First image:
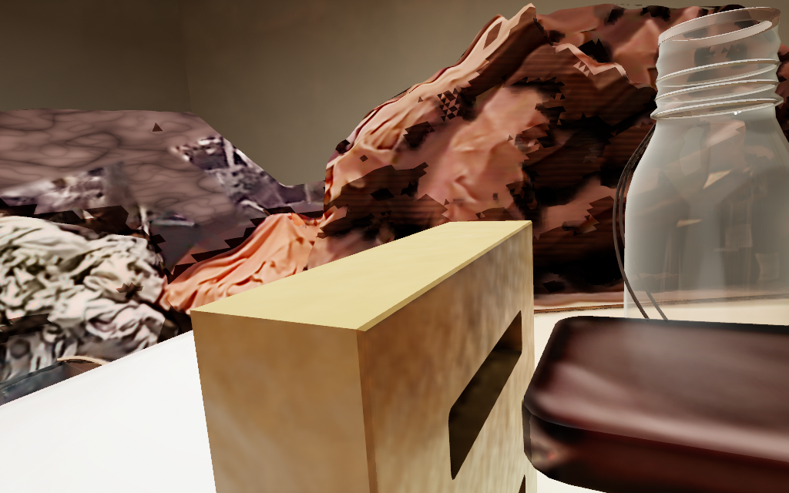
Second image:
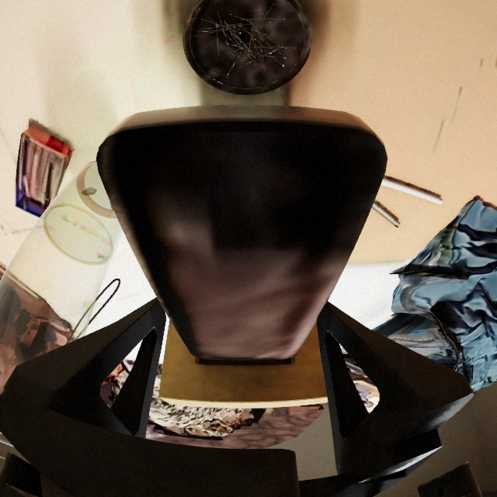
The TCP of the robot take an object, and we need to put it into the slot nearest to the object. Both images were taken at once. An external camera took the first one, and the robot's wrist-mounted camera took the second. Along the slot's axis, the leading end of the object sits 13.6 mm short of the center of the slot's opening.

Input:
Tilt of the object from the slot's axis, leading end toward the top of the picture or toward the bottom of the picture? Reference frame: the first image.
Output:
down
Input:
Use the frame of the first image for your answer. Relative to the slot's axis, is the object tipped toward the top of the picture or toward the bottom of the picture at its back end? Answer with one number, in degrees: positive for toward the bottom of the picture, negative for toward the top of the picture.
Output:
-2
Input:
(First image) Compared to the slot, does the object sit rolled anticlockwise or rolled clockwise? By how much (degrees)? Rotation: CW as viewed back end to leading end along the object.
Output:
0°
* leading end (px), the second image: [244, 351]
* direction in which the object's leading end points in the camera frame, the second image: [-0.01, 0.66, 0.75]
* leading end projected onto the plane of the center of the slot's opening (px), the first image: [495, 367]
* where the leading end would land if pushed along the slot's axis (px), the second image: [244, 357]
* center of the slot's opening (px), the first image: [495, 374]
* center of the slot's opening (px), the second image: [245, 355]
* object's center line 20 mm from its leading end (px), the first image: [617, 382]
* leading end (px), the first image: [541, 373]
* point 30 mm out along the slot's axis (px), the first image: [603, 390]
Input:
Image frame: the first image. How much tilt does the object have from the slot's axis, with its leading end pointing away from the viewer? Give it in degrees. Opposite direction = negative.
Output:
1
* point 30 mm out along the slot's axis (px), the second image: [245, 341]
